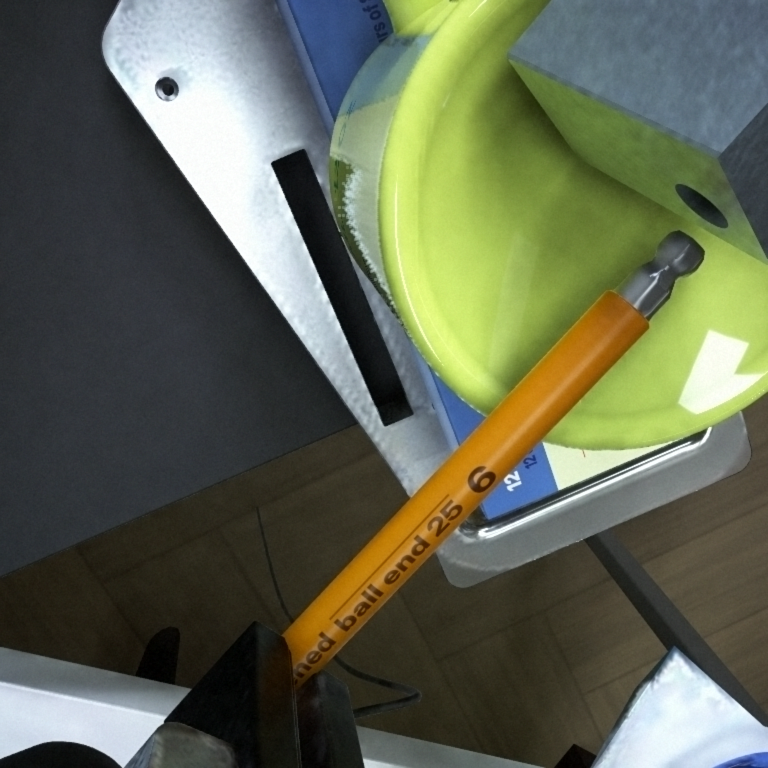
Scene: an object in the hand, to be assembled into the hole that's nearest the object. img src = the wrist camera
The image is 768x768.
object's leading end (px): [691, 241]
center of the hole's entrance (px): [701, 206]
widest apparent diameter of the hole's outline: 67 px
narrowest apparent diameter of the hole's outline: 18 px
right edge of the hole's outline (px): [727, 227]
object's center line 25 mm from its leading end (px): [559, 379]
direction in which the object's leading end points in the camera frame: [0.67, -0.73, -0.15]
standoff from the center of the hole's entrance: 2.4 mm
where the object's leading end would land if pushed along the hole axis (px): [705, 227]
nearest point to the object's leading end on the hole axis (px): [687, 221]

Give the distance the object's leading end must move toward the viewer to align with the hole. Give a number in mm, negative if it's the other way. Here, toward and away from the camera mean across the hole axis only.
6.9

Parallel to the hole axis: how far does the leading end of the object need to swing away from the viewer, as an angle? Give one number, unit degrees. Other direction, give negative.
0

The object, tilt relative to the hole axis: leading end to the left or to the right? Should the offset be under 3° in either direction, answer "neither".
neither
